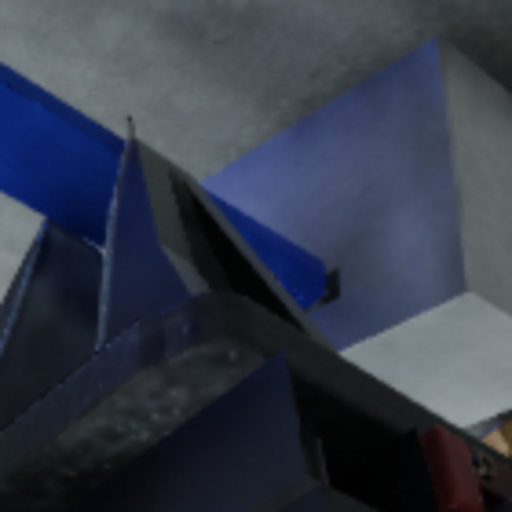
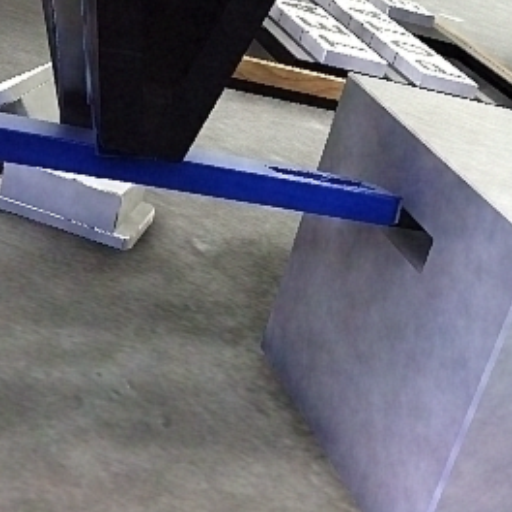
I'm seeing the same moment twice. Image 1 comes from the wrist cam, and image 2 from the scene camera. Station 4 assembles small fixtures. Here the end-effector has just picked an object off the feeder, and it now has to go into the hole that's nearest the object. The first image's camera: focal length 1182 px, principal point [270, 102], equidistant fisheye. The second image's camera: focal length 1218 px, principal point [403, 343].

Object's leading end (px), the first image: [301, 303]
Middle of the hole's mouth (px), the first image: [299, 302]
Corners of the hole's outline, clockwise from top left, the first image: [261, 306], [338, 267], [340, 297], [260, 335]
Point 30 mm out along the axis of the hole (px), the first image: [163, 226]
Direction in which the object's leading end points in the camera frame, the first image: [0.69, 0.48, 0.54]
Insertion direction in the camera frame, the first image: [0.70, 0.48, 0.54]
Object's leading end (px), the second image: [385, 203]
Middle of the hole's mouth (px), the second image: [402, 230]
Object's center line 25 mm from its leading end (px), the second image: [226, 175]
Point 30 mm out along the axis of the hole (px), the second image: [210, 199]
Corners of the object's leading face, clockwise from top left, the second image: [369, 181], [408, 199], [402, 227], [363, 207]
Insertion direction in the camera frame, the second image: [0.86, 0.09, 0.50]
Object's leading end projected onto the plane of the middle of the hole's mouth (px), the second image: [400, 206]
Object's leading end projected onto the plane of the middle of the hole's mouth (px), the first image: [312, 309]
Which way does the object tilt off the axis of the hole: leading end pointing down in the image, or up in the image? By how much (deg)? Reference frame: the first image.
0°
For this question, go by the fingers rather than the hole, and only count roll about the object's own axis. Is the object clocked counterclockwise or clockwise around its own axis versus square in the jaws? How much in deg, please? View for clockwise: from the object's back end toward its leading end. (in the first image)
2° clockwise
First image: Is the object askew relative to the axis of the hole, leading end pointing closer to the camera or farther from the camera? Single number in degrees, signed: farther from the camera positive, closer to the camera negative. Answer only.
0
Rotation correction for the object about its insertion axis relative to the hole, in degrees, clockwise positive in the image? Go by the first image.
+12
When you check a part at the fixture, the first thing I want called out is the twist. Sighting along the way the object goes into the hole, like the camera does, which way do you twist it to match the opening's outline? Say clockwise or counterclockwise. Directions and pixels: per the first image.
clockwise
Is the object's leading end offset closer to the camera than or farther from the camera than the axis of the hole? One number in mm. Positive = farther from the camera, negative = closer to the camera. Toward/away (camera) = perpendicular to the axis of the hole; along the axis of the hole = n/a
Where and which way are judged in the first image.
-3.8
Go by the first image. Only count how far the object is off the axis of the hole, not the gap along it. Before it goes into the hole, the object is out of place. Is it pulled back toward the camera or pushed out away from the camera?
Pulled back
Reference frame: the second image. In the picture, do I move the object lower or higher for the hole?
Move it lower in the picture.
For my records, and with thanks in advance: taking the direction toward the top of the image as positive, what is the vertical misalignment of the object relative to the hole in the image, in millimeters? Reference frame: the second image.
+3.4 mm
